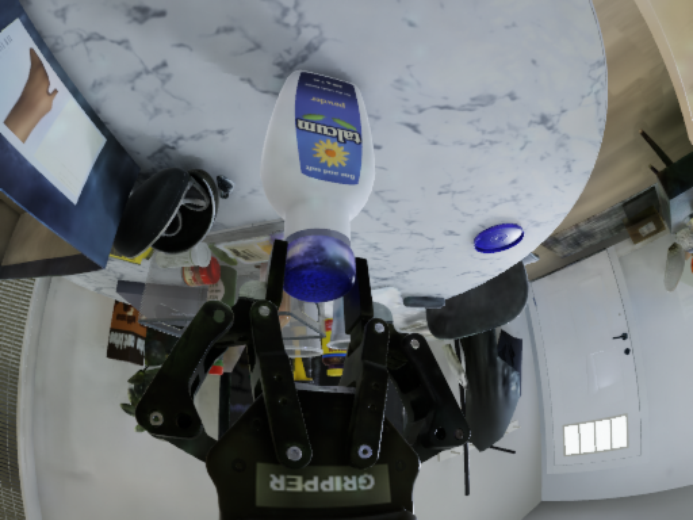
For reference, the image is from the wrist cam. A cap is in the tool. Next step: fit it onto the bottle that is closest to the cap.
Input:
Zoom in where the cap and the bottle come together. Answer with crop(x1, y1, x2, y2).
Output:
crop(230, 170, 370, 310)
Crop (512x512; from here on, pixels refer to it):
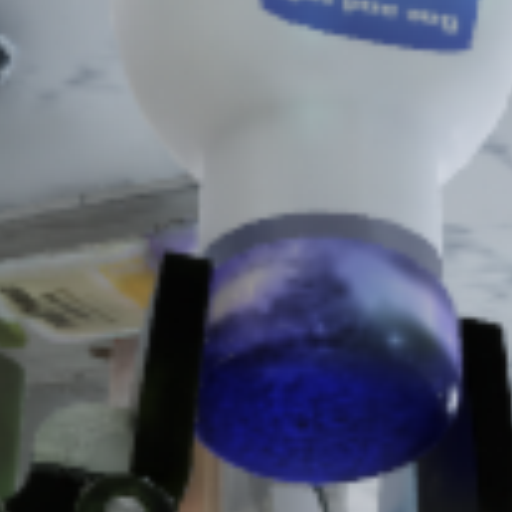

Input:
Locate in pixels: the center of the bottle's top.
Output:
[319, 276]

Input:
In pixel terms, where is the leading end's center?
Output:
[321, 327]

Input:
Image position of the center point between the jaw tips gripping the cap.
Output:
[320, 320]

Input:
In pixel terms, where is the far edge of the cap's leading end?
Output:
[320, 406]

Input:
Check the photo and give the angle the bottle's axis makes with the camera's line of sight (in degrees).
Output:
62 degrees

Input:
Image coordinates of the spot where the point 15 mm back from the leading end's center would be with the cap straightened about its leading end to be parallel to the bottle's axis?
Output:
[321, 423]

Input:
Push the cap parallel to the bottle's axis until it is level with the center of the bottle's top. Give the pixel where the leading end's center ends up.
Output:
[321, 286]

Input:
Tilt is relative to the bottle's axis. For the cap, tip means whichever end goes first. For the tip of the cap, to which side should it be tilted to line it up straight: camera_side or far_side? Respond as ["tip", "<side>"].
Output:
["tip", "camera_side"]

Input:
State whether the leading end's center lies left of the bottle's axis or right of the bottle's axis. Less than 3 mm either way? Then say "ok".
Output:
ok

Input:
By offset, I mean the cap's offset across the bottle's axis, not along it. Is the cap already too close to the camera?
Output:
No

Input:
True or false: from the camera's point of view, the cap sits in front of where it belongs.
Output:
False
